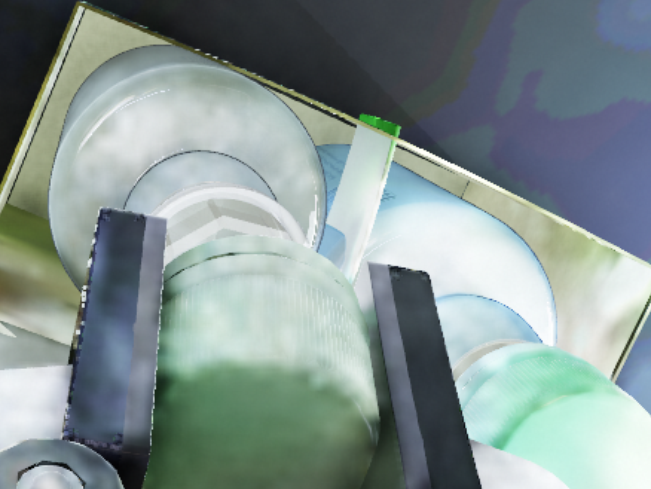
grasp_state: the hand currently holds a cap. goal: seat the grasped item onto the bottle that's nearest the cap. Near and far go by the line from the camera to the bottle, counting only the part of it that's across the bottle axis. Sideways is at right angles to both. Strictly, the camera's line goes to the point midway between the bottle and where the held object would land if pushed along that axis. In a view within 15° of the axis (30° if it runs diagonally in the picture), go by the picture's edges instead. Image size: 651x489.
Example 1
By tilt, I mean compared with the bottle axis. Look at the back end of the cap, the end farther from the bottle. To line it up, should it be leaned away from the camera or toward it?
Toward it

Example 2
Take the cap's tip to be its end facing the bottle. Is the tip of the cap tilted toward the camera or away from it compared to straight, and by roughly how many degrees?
Toward the camera, 19°

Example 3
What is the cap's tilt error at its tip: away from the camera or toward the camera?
The tip is off by 19° toward the camera.

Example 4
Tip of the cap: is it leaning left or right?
Right.

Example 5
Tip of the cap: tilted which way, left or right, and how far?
14° to the right

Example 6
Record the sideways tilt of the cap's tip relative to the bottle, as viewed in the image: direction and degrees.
Right, 14°

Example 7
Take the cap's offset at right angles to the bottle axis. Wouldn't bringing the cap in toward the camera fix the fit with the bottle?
Yes
